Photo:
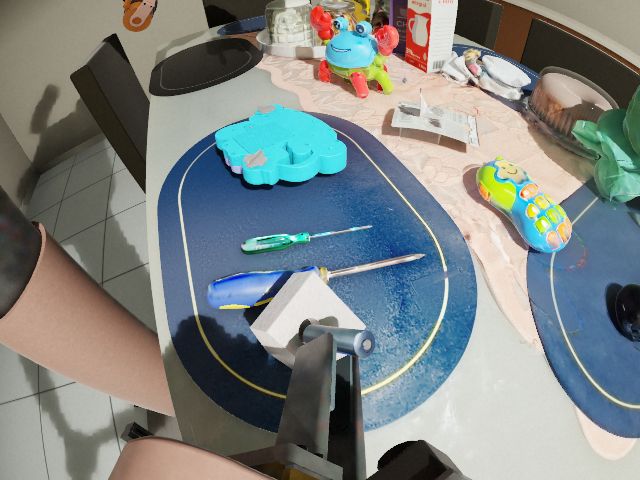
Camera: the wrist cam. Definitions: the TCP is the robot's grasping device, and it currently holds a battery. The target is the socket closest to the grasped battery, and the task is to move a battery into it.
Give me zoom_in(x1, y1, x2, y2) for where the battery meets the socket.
zoom_in(280, 290, 390, 400)
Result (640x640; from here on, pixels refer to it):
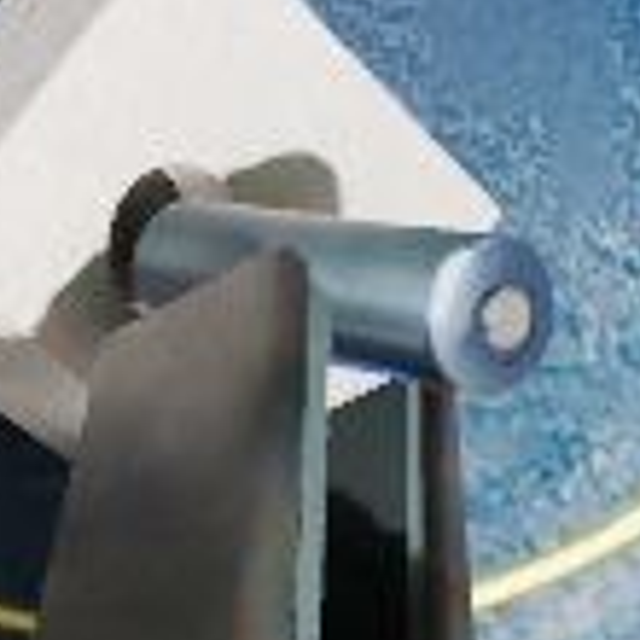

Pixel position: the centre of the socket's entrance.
(177, 242)

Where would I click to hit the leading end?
(186, 264)

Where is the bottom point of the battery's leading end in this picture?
(174, 329)

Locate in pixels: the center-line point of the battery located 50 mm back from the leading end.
(506, 317)

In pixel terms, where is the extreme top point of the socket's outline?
(191, 163)

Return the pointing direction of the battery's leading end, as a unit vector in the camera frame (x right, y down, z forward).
[-0.55, 0.16, 0.82]

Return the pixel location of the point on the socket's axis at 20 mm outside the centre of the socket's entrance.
(283, 260)

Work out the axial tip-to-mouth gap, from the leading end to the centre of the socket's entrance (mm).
2.8 mm

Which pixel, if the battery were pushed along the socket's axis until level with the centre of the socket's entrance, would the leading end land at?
(172, 261)

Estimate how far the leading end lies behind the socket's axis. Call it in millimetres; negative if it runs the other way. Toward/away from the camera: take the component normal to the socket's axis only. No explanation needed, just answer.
-0.1

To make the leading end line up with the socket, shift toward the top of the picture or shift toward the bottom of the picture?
up
